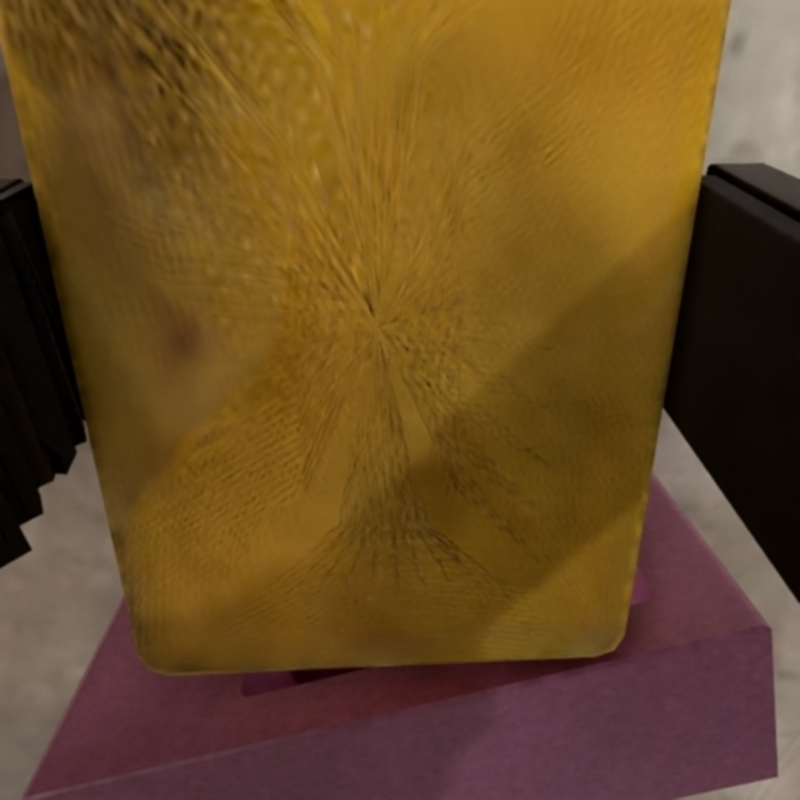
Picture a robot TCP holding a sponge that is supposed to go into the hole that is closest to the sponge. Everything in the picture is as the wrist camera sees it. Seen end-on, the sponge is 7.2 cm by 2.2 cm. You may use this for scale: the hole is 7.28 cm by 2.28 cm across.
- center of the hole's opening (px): [436, 602]
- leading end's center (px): [383, 618]
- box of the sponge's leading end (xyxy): [146, 567, 617, 681]
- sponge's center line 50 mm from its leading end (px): [376, 324]
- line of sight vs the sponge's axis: 48°
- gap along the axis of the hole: 9.6 mm
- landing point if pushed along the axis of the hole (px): [399, 659]
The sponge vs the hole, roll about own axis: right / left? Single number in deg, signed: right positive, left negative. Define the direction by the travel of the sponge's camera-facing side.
1
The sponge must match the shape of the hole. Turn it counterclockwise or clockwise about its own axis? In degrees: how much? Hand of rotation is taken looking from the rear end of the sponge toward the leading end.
clockwise, 1°
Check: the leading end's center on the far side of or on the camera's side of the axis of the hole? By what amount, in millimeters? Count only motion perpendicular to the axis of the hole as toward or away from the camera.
camera's side, 9.5 mm
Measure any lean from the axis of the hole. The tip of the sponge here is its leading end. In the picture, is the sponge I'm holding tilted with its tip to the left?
Yes
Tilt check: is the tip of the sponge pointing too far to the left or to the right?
left
